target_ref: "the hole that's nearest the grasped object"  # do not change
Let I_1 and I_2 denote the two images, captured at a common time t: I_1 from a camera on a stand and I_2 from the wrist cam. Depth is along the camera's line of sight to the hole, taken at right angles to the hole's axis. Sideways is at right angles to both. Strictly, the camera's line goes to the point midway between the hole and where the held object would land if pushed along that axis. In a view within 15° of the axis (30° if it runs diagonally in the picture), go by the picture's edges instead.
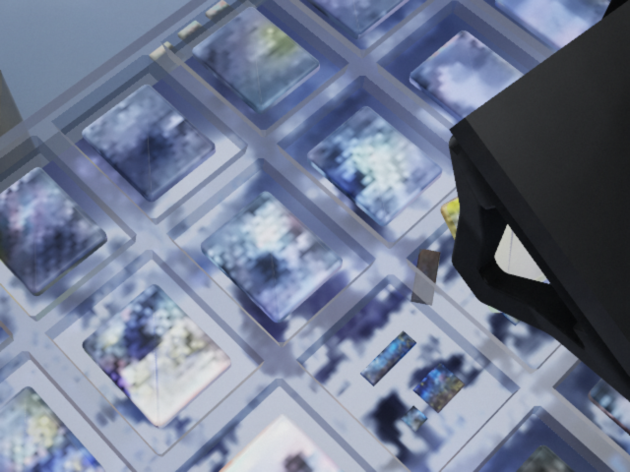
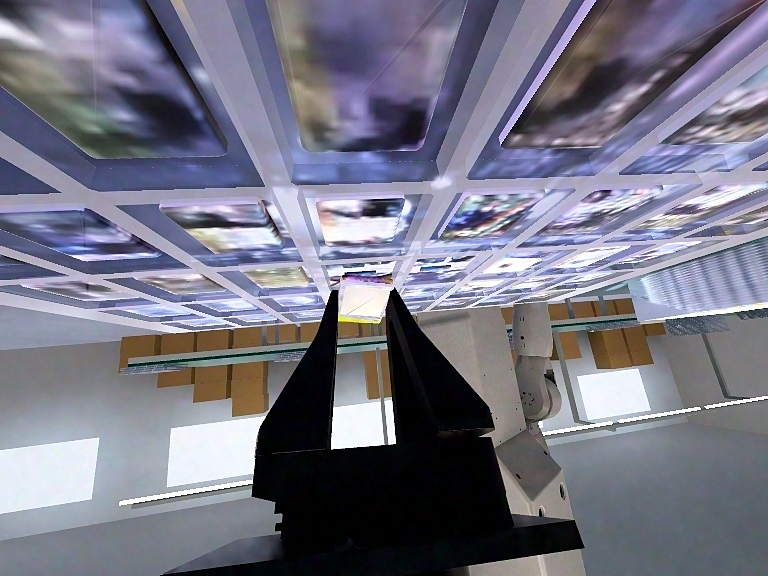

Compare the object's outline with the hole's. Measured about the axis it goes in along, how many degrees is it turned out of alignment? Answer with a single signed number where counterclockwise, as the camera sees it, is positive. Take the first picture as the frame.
-12 degrees
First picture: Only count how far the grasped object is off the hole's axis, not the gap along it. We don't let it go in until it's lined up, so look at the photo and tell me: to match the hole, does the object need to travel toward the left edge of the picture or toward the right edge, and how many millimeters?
Toward the right edge, 6 mm
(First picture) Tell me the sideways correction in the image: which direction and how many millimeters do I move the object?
Right, 6 mm
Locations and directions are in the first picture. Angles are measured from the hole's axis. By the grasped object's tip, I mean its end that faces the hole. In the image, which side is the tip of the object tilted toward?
Left
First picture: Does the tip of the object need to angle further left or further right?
Further right
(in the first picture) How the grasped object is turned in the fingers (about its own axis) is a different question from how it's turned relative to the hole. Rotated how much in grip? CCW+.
-7°
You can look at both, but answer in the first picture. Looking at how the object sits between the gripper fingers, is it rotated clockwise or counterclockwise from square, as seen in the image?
Clockwise
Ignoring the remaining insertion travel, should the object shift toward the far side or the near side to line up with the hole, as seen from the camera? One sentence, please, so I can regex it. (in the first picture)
It should shift toward the near side.
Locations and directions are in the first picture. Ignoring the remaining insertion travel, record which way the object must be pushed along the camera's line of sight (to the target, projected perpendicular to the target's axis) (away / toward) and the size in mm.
Toward, 3 mm
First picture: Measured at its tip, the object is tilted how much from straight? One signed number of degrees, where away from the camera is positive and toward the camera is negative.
+9°
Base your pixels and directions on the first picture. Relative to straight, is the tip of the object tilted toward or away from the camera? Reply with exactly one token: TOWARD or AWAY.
AWAY
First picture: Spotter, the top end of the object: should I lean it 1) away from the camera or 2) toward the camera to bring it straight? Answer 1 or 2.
1
